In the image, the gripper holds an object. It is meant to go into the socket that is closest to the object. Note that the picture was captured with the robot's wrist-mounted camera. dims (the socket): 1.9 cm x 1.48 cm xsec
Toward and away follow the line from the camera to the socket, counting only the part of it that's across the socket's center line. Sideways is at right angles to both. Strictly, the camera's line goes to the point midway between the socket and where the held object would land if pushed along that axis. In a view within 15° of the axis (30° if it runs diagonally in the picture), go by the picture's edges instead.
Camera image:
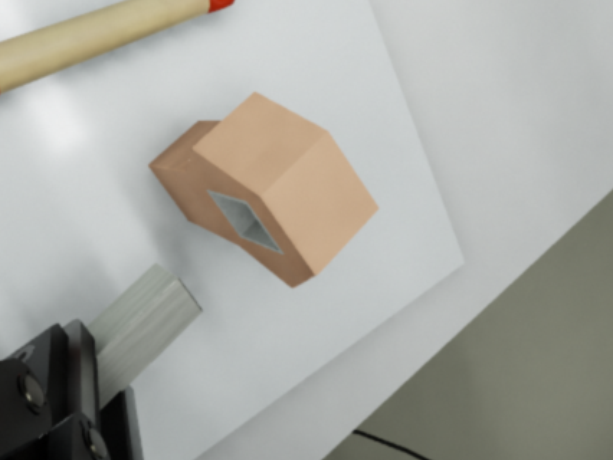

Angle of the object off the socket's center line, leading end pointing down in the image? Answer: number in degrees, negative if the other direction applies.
1

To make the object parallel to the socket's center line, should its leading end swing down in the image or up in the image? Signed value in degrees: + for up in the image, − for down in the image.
1

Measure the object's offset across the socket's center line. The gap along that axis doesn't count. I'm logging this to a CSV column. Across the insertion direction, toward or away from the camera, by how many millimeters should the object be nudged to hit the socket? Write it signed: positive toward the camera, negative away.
4.7

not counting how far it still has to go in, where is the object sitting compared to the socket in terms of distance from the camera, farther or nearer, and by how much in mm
farther, 4.7 mm
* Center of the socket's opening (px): [243, 220]
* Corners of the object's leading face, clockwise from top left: [155, 261], [179, 277], [203, 310], [178, 292]
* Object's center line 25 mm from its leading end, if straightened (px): [103, 359]
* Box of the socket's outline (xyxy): [210, 193, 278, 250]
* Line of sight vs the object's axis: 82°
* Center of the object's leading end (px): [178, 285]
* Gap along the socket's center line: 22.6 mm
